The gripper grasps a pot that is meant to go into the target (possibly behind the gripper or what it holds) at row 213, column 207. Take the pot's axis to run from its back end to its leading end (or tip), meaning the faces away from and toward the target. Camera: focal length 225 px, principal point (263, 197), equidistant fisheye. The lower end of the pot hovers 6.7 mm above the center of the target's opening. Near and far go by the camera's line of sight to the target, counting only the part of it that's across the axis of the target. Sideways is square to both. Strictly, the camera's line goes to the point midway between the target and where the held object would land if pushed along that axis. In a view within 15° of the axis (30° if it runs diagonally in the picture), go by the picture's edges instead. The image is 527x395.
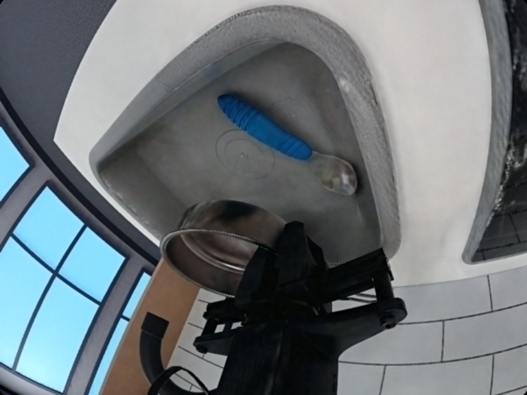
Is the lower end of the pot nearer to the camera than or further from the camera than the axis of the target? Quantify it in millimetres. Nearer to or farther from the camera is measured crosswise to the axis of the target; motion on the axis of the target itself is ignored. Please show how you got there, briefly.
Leading end at (239, 239), target at (207, 213)
Gap along the axis ≈ 6.7 mm
Pushed straight in, it lands at (242, 232)
Its miss has a component of 1.3 px further from the camera
Scale that way ≈ 0.66 px/mm
Offset = 1.3 / 0.66 = 2.0 mm
So: 2.0 mm further
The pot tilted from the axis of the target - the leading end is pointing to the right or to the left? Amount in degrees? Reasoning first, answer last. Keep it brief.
Leading end at (239, 239)
30 mm back along its center line: (229, 277)
If it were straight, that would be at (224, 276)
The difference has a component of 4.2 px to the right
At about 1.53 px/mm, that's 4.2 / 1.53 = 2.7 mm
Its back end leans asin(2.7 / 30) = 5° that way, so its leading end points to the left
So: 5 degrees left
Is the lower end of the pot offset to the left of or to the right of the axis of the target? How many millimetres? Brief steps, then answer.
Leading end at (239, 239), target at (207, 213)
Gap along the axis ≈ 6.7 mm
Pushed straight in, it lands at (242, 232)
Its miss has a component of 39.7 px to the right
Scale that way ≈ 1.38 px/mm
Offset = 39.7 / 1.38 = 28.8 mm
So: 28.8 mm right
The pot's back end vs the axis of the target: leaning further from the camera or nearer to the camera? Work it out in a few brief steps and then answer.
If it were straight, the pot would be seen about 64° from end-on
It's seen about 58° from end-on
Its back end leans 64 - 58 = 6° nearer to the camera, so its leading end points further from the camera
So: nearer
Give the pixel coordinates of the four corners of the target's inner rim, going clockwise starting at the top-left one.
(88, 170), (307, 7), (389, 265), (189, 262)
